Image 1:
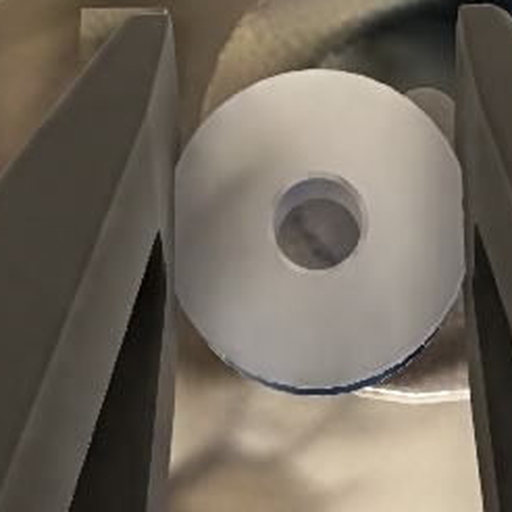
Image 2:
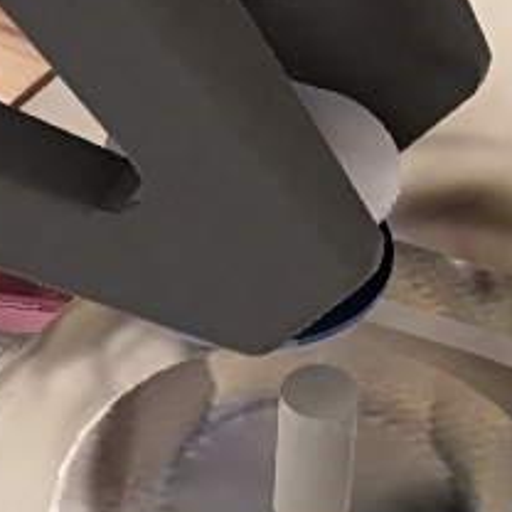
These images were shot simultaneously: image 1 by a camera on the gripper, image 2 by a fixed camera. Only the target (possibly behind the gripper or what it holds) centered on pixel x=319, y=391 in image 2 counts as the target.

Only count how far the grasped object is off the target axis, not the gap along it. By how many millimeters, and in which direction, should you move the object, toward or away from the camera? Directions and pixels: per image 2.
11 mm toward the camera

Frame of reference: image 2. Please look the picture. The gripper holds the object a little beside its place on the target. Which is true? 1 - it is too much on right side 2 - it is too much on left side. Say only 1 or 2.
2

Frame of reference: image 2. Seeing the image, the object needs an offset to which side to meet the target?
The right

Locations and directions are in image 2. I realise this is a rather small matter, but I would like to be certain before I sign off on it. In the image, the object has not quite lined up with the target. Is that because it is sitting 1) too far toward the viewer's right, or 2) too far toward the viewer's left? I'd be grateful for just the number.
2
